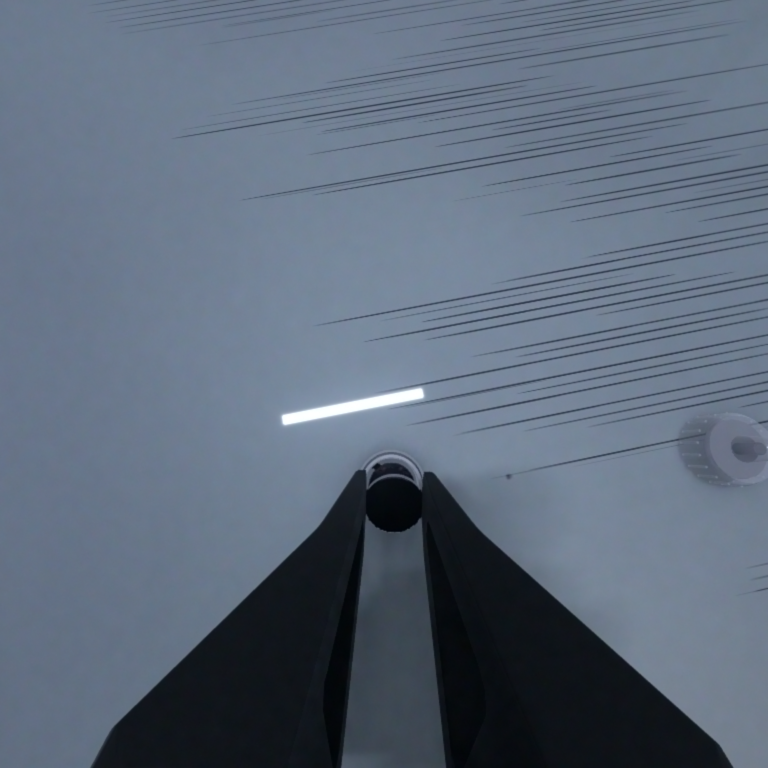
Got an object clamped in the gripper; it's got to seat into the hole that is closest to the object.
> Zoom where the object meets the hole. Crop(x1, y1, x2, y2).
crop(320, 410, 460, 550)
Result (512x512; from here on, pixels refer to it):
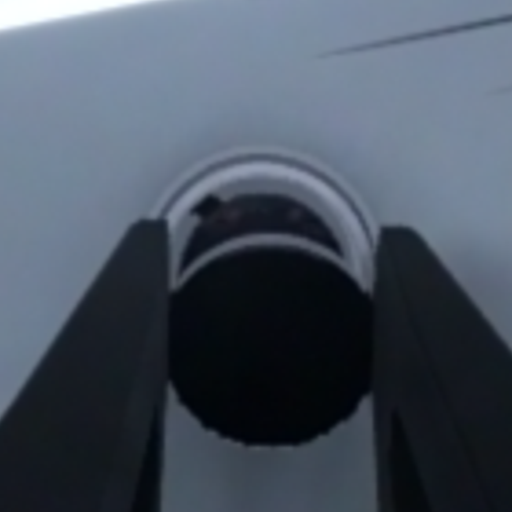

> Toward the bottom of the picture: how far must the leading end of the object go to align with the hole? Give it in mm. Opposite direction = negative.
-1.9

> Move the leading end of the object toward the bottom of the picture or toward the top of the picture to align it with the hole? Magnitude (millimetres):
up, 1.9 mm

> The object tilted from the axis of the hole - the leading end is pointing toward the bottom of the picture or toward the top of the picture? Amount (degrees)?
Can't tell exactly from this view: probably between 39 degrees up and 10 degrees up. I'd look again from closer, or from another side.
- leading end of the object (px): (269, 331)
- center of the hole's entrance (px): (261, 278)
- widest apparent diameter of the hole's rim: 206 px
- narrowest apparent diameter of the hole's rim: 197 px
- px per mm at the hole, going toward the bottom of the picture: 9.2
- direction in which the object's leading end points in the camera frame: [0.01, -0.16, 0.99]
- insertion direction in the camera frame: [0.01, 0.19, 0.98]

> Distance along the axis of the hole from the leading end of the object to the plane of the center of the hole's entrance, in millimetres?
Unclear when looking along the axis: probably 19 to 34 mm. A look from the side would help.
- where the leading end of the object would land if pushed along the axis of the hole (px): (264, 296)
